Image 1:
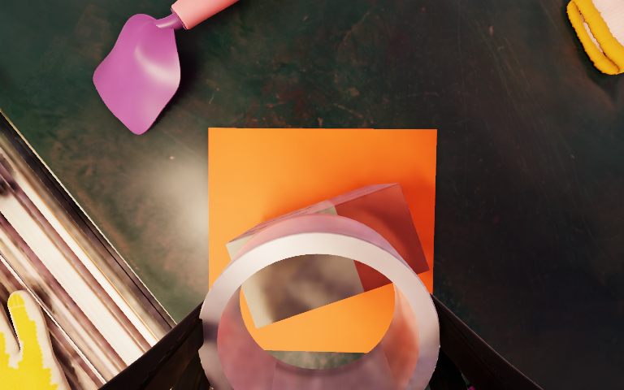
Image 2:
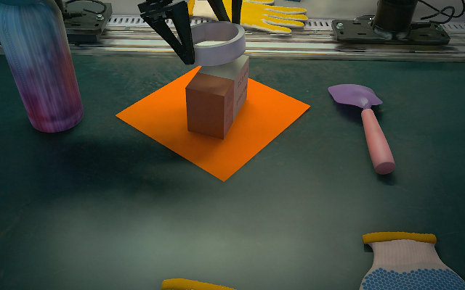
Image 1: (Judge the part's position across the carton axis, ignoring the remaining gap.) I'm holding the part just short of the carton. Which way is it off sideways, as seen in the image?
Left.
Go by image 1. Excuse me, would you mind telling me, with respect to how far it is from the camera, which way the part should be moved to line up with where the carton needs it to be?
Nearer the camera
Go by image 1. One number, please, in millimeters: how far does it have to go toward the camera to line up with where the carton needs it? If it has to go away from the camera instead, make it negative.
+15 mm
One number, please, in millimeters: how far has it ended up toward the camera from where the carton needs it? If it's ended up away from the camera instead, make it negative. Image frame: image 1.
-15 mm
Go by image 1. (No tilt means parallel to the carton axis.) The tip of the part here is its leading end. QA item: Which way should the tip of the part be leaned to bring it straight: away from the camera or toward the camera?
The tip should be leaned 8° away from the camera.
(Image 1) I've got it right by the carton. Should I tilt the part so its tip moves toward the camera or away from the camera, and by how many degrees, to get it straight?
Tip away from the camera, 8°
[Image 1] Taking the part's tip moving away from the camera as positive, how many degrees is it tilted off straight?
-8°
